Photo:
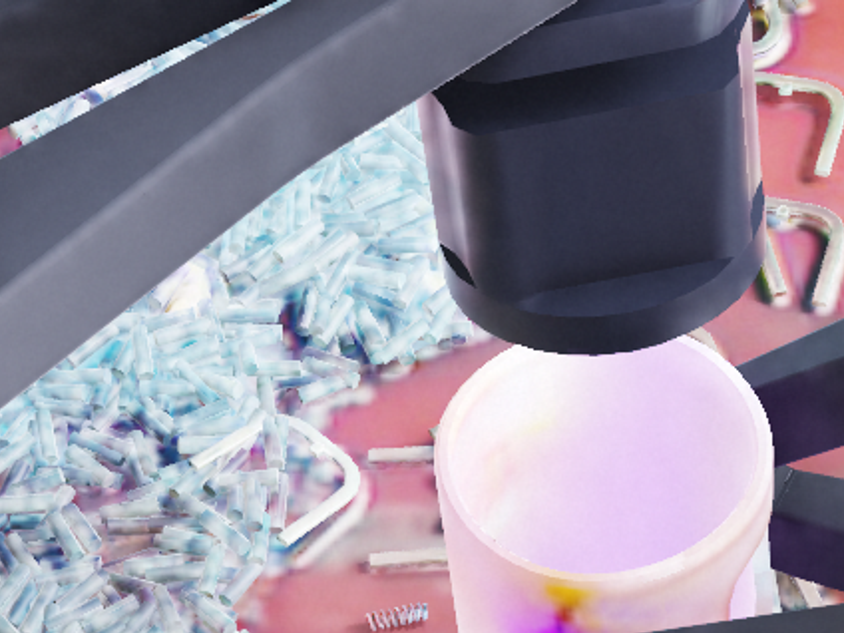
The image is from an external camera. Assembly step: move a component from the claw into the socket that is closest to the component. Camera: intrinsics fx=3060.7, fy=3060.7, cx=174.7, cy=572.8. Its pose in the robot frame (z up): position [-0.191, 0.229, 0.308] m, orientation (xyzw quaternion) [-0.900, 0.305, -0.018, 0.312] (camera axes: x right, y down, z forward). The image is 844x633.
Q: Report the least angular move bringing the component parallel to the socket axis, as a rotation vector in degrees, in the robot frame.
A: [9, -4, 0]

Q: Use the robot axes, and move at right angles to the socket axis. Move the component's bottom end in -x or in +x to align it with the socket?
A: -x

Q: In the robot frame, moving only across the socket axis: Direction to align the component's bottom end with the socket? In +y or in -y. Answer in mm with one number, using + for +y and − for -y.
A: 1.5

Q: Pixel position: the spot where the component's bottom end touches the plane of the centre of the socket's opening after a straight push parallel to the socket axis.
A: (617,452)

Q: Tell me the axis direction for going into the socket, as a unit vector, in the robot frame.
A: [0.00, 0.00, -1.00]

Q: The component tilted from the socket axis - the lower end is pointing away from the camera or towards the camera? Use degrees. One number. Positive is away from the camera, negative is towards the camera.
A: -10

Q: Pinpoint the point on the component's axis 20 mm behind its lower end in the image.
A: (582,65)

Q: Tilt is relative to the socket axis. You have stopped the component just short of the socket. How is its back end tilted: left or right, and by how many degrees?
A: Left, 2°

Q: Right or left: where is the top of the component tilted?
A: left

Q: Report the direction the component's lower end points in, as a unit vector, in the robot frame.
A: [-0.08, -0.16, -0.98]

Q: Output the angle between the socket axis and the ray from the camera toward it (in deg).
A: 37°

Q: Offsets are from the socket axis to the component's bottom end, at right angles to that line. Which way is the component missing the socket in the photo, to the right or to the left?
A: It's missing it to the right.

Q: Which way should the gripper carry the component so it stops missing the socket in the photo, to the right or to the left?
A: It should carry it to the left.

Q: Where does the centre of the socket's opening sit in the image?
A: (601,447)

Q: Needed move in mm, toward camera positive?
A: -0.8 mm

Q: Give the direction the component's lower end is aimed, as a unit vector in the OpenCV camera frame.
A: [0.18, 0.71, 0.68]

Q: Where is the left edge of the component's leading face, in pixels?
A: (444,274)
